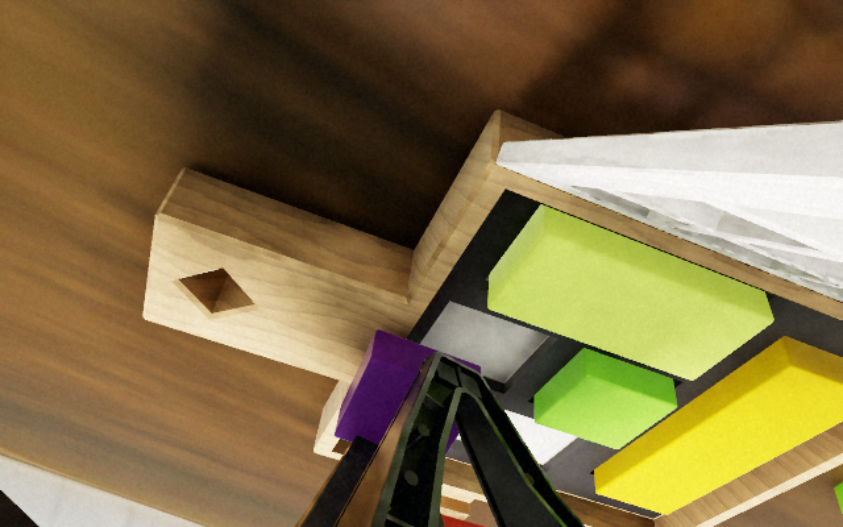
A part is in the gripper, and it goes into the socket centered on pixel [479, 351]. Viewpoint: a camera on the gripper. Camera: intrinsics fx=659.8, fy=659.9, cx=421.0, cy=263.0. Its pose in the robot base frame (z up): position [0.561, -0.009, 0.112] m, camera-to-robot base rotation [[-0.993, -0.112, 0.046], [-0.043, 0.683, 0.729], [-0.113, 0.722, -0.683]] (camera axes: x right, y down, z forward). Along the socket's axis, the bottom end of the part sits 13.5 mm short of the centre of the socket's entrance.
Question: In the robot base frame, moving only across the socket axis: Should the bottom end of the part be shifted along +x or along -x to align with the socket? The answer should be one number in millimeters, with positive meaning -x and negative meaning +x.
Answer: 17
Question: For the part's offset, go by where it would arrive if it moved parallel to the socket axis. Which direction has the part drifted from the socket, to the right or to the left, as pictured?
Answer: It has drifted to the left.
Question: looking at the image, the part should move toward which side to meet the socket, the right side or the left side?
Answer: the right side
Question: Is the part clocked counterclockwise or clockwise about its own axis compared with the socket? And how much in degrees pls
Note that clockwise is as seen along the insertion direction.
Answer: counterclockwise, 1 degree
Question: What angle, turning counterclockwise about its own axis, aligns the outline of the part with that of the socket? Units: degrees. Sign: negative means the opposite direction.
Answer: -1
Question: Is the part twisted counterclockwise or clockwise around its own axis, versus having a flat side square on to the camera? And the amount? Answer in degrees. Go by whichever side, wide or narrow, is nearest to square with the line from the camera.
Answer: clockwise, 17 degrees
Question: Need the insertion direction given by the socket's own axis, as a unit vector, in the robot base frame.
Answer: [0.00, 0.00, -1.00]
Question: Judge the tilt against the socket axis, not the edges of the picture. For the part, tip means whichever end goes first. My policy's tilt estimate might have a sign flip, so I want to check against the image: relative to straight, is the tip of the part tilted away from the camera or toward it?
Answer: The tip is tilted away from the camera.
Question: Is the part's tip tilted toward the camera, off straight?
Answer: No.
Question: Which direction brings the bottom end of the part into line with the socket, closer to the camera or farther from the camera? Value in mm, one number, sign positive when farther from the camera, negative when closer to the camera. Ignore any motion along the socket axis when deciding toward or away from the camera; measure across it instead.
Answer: 1
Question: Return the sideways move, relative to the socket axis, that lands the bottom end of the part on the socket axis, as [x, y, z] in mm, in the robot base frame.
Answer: [-16.7, 0.7, 0.0]
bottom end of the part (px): (409, 385)
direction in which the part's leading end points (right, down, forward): [0.06, -0.52, 0.85]
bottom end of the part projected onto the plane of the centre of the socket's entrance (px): (415, 341)
